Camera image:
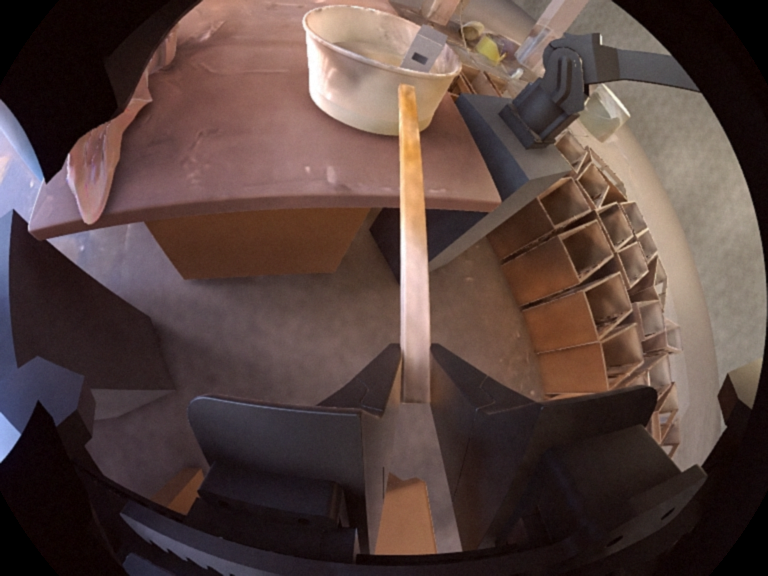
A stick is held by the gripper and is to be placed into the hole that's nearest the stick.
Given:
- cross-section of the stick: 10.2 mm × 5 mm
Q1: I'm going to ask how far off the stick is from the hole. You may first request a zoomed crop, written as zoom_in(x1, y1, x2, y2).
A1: zoom_in(340, 40, 440, 140)
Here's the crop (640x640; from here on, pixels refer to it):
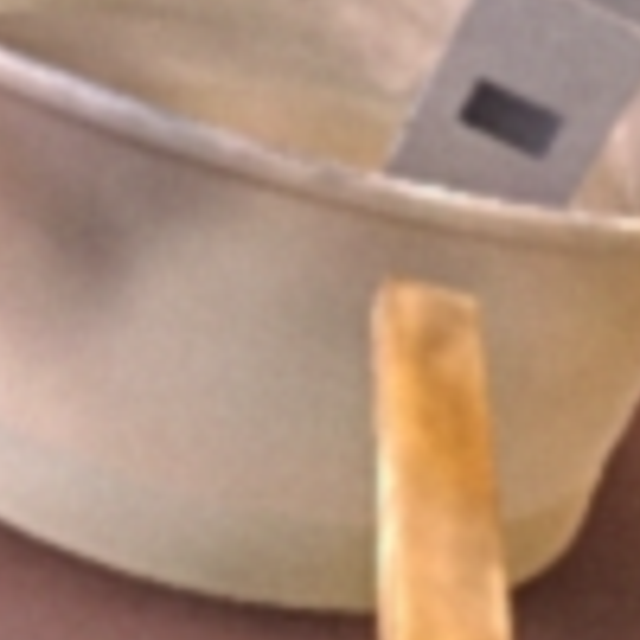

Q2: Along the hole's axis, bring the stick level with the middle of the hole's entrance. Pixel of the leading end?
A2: (512,119)

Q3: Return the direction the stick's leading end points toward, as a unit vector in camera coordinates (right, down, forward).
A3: [0.02, -0.93, 0.37]

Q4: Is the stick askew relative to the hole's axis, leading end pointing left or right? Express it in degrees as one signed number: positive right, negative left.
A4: -13

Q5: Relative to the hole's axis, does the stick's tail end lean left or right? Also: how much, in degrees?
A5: Right, 13°

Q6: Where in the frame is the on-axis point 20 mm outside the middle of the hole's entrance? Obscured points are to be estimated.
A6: (484,173)

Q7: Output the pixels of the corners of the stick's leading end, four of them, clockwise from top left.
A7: (386,270), (481,297), (464,334), (370,308)

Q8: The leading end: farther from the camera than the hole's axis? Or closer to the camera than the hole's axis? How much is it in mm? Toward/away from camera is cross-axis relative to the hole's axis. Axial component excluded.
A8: 0.0 mm

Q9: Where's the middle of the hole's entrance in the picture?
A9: (510,119)

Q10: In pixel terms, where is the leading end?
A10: (425,302)
